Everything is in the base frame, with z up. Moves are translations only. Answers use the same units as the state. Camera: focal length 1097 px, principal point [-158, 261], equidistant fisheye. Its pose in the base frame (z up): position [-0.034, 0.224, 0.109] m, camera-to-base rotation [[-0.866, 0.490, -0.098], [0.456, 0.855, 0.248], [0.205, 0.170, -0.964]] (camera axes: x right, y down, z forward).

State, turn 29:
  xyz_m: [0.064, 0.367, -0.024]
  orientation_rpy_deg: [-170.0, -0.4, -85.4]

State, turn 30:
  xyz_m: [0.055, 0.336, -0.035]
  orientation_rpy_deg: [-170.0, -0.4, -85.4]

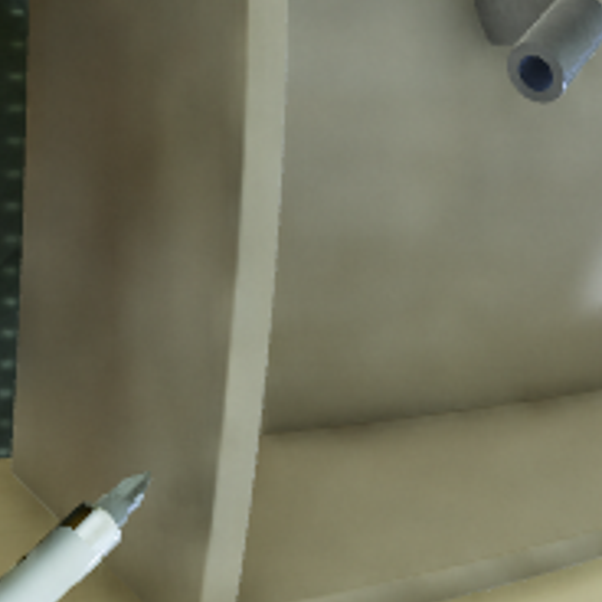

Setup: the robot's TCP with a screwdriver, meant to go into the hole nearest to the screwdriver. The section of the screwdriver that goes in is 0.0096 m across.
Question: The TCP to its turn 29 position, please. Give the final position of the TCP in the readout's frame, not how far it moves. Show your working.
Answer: Now at [0.055, 0.336, -0.035]
Move by [0.009, 0.031, 0.011]
x: 0.055 + 0.009 = 0.064
y: 0.336 + 0.031 = 0.367
z: -0.035 + 0.011 = -0.024
=> [0.064, 0.367, -0.024]
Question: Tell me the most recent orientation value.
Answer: [-170.0, -0.4, -85.4]
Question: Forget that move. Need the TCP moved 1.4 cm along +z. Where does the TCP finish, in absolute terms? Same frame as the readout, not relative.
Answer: [0.055, 0.336, -0.021]
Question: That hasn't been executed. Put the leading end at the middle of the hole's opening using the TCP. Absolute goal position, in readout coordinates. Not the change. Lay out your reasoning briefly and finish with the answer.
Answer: Now at [0.055, 0.336, -0.035]
Move by [-0.150, -0.006, -0.037]
x: 0.055 - 0.150 = -0.095
y: 0.336 - 0.006 = 0.330
z: -0.035 - 0.037 = -0.072
=> [-0.095, 0.330, -0.072]
